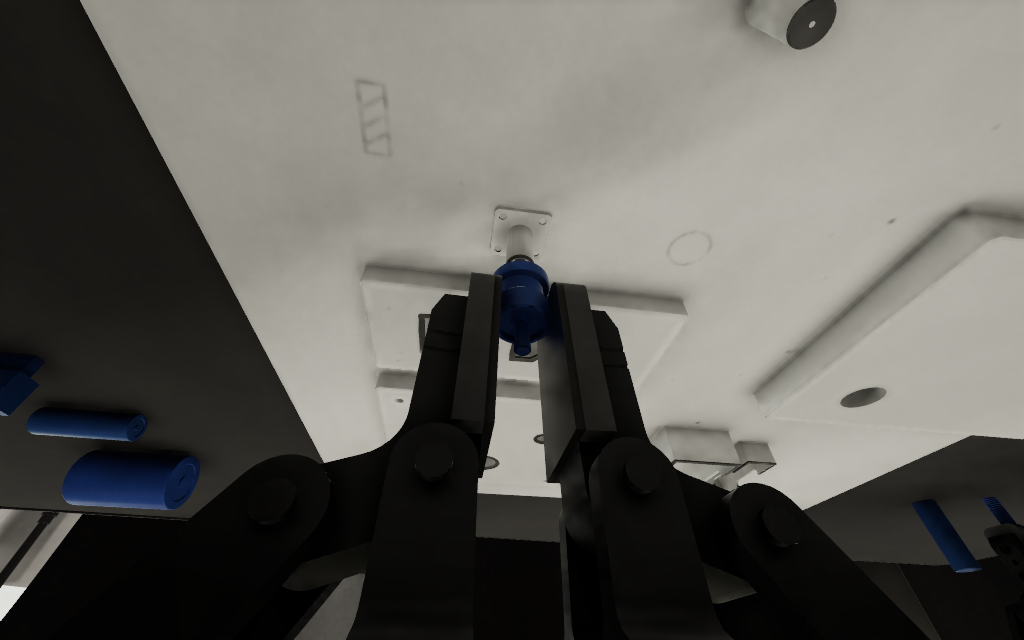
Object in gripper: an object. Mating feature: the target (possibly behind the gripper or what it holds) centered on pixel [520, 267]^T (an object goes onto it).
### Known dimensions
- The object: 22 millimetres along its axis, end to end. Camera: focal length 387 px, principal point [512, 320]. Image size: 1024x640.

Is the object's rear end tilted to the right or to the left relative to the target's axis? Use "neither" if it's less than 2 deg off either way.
neither
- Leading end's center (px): [520, 282]
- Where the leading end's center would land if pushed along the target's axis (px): [519, 246]

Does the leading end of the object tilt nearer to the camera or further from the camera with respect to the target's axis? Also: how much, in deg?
Further, 1 deg
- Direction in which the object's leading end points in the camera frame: [0.00, -0.72, 0.69]
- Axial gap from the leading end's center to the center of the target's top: 14.5 mm
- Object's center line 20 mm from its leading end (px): [521, 342]

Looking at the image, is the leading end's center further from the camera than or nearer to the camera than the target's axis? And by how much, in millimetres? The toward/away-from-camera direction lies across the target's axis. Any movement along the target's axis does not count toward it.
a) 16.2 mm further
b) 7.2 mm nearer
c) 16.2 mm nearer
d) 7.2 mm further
b

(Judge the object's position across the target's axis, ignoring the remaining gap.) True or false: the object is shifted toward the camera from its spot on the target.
True
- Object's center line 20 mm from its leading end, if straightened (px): [520, 344]
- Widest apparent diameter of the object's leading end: 57 px
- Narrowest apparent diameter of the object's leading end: 44 px
